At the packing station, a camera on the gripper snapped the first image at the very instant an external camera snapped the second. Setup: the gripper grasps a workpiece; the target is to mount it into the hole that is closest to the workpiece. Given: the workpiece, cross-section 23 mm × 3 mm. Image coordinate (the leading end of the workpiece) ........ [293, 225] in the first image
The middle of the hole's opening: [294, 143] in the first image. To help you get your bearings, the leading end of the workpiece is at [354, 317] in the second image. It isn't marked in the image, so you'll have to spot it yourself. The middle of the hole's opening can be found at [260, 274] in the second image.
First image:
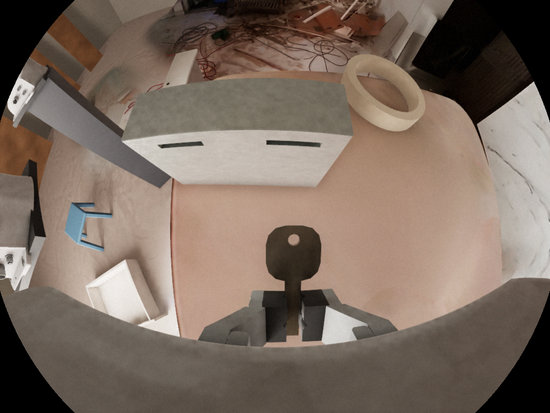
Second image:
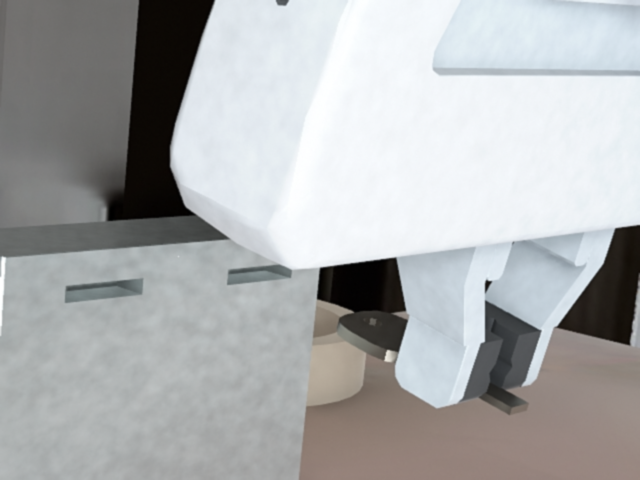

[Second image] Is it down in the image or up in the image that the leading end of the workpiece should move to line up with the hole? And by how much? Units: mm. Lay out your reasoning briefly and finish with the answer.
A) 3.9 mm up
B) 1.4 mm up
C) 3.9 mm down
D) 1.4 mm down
Leading end at [354, 317], hole at [260, 274]
Gap along the axis ≈ 34.9 mm
Pushed straight in, it lands at [260, 289]
Its miss has a component of 14.4 px down in the image
Scale that way ≈ 3.69 px/mm
Offset = 14.4 / 3.69 = 3.9 mm
=> A

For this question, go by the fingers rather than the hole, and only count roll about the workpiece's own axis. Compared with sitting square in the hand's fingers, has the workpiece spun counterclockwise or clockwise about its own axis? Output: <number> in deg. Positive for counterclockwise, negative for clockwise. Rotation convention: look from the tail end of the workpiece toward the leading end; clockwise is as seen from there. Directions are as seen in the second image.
0

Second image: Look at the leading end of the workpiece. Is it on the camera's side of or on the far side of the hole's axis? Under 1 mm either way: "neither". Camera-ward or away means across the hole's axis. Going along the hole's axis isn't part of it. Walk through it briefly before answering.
The second image: leading end at [354, 317], hole at [260, 274]
The first image: leading end at [293, 225], hole at [294, 143]
Let g be the gap along the axis, d the offset away from the second image's camera, and s the offset downward in the second image
s ≈ 3.9 mm
In the second image it looks 26.3 mm out along the axis: 0.72 g + 0.69 d = 26.3
In the first image it looks 0.1 mm across the axis (right is positive): 0.93 d - 0.37 s = 0.1
Solving: g = 34.9 mm, d = 1.7 mm
=> Far side

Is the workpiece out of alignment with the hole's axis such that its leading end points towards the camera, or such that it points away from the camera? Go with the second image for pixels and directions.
Towards

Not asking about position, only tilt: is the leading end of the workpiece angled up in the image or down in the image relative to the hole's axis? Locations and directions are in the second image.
Up

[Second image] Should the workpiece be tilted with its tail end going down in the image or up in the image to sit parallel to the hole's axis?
Up

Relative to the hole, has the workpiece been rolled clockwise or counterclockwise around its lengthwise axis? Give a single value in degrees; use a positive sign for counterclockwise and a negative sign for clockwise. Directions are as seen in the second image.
1

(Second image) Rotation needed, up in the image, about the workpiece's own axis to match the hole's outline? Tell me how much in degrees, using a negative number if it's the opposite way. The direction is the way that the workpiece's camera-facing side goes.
1
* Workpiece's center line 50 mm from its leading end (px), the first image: [291, 328]
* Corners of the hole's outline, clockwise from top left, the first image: [266, 140], [322, 142], [320, 147], [266, 144]
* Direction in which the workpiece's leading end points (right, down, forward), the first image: [0.00, -1.00, -0.01]
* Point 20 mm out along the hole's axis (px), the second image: [313, 289]
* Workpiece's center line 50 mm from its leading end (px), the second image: [506, 401]
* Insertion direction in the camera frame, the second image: [-0.72, -0.19, 0.67]
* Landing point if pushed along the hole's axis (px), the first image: [294, 147]

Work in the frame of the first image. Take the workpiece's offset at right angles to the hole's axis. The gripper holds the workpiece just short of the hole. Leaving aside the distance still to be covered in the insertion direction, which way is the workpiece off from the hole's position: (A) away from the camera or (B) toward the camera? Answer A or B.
A

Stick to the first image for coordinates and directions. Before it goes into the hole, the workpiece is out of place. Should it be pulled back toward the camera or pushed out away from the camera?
Pulled back
